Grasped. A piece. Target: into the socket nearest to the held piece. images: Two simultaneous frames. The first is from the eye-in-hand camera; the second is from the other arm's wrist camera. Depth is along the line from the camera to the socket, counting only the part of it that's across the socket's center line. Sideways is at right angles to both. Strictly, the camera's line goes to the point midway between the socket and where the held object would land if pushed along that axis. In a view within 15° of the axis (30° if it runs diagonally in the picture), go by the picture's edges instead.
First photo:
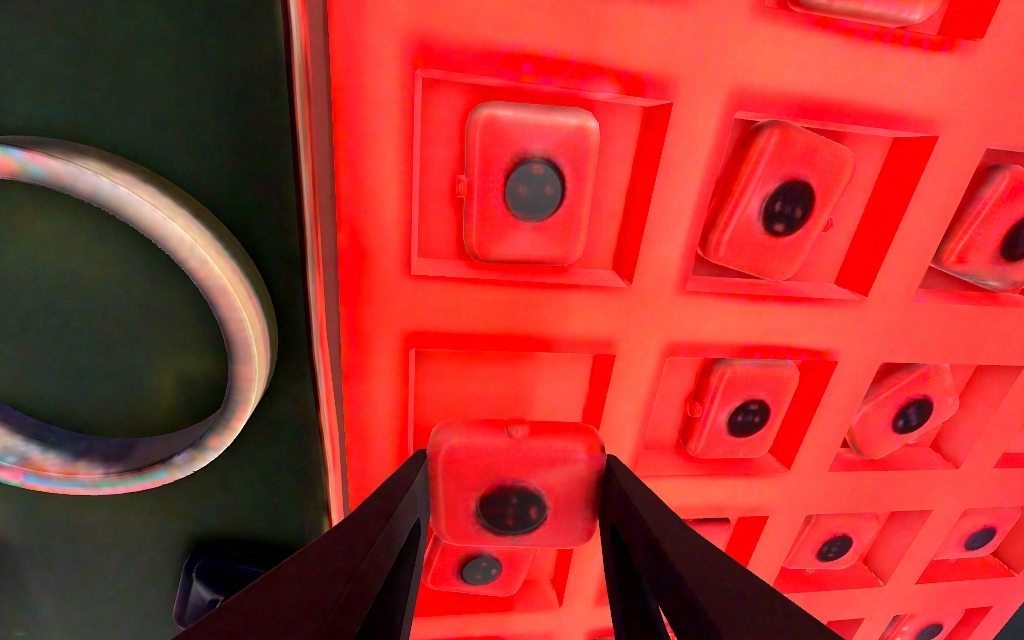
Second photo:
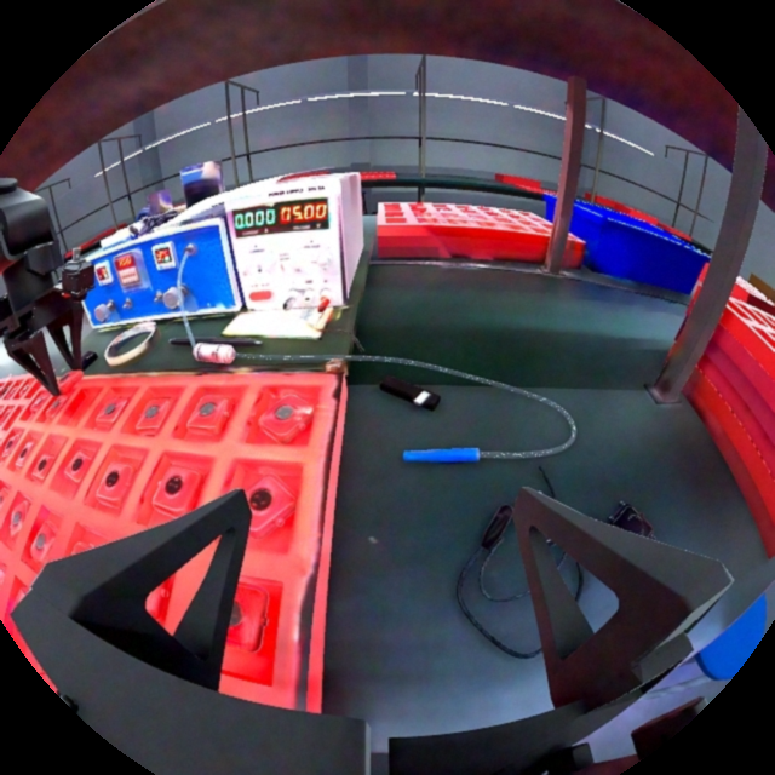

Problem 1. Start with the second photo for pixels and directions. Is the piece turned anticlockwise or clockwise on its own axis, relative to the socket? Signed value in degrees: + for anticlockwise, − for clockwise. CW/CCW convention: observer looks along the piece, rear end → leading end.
5

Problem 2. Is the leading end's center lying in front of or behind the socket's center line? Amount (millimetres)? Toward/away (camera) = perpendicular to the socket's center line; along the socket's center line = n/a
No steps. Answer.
3 mm in front

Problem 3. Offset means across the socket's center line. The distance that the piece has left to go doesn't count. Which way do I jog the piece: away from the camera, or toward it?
away

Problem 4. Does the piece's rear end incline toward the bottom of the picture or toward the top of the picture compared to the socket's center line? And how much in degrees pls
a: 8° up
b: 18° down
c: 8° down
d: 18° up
a

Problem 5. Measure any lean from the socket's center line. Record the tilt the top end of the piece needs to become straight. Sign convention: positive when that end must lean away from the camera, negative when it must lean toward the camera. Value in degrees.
-4°

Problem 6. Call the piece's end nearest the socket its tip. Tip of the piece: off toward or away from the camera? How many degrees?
Toward, 4°

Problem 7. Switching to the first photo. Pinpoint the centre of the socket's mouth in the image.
[508, 418]

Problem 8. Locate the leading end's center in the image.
[515, 473]

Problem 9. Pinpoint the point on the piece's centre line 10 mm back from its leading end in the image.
[514, 505]

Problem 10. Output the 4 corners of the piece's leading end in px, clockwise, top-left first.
[428, 413], [606, 419], [591, 526], [435, 521]

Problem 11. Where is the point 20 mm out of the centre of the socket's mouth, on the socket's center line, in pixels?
[517, 463]

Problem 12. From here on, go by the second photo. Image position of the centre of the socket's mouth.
[77, 406]

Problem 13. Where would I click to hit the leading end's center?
[68, 386]

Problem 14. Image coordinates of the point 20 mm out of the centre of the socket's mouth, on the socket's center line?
[69, 393]

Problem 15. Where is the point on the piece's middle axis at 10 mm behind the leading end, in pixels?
[64, 378]

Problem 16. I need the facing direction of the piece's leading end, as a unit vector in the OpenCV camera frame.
[0.03, 0.83, 0.55]

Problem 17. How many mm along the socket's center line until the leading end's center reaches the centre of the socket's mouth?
29 mm

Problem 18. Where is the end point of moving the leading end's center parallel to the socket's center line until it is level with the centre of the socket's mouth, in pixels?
[80, 404]

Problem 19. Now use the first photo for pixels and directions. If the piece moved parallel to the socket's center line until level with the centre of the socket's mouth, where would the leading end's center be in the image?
[501, 405]

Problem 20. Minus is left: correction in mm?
1 mm

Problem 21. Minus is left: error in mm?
-1 mm

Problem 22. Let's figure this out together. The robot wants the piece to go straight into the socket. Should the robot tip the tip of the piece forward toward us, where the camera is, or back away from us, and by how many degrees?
Forward toward us, 2 degrees.
